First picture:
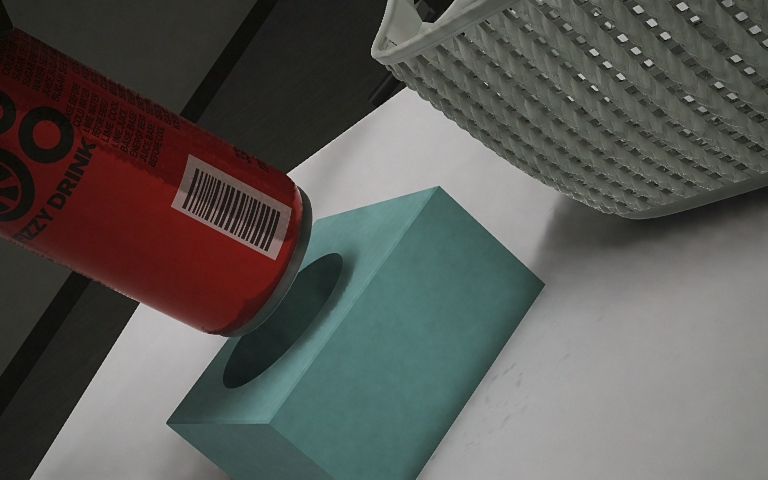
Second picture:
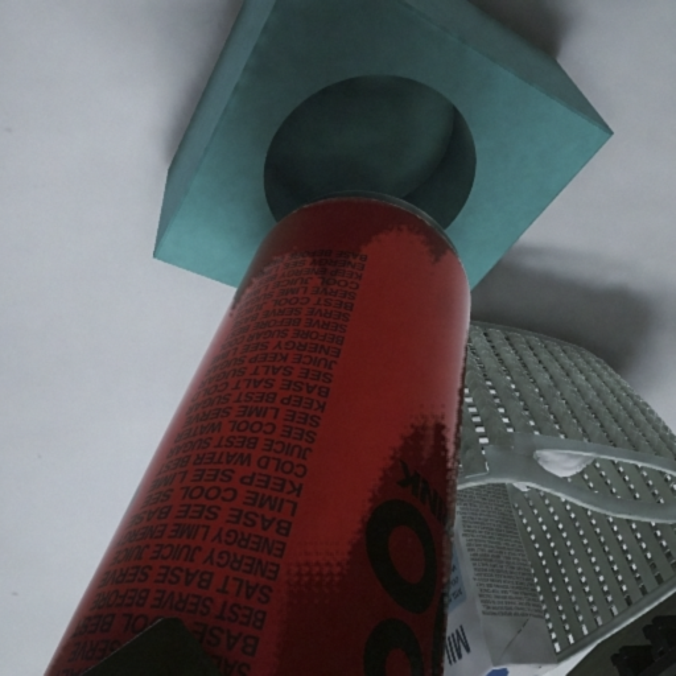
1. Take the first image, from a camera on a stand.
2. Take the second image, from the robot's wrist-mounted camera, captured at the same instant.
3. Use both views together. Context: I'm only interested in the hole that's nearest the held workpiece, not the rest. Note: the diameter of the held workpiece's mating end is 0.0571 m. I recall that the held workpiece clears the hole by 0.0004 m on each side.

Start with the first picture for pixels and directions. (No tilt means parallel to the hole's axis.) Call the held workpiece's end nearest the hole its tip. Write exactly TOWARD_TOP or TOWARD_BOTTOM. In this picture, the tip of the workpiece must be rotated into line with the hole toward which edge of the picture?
TOWARD_BOTTOM
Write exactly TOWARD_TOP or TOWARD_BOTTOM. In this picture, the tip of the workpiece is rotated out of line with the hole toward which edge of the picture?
TOWARD_TOP
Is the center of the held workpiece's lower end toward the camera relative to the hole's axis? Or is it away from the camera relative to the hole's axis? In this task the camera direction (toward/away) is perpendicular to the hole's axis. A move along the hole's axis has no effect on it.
toward
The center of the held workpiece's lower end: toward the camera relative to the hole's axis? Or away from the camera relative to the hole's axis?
toward
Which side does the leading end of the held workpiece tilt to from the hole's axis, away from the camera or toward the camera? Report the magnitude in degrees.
away, 10°
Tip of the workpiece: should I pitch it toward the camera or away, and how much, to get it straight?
Toward, 10°
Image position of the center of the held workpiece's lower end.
(265, 263)
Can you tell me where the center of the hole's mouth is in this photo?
(282, 319)
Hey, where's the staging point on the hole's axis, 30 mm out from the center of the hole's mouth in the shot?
(215, 262)
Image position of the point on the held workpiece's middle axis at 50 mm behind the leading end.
(132, 195)
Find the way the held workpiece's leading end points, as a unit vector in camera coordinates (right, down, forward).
[0.79, 0.43, 0.45]
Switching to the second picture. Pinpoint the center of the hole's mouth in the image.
(370, 180)
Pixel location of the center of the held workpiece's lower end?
(364, 276)
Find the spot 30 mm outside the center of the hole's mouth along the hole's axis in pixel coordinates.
(386, 246)
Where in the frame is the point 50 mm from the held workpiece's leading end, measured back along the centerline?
(325, 414)
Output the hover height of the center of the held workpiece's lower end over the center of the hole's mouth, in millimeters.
20.3 mm
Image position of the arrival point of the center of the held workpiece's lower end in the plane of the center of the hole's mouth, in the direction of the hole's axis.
(355, 231)
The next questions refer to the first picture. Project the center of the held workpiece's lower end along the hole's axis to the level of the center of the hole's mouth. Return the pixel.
(311, 303)
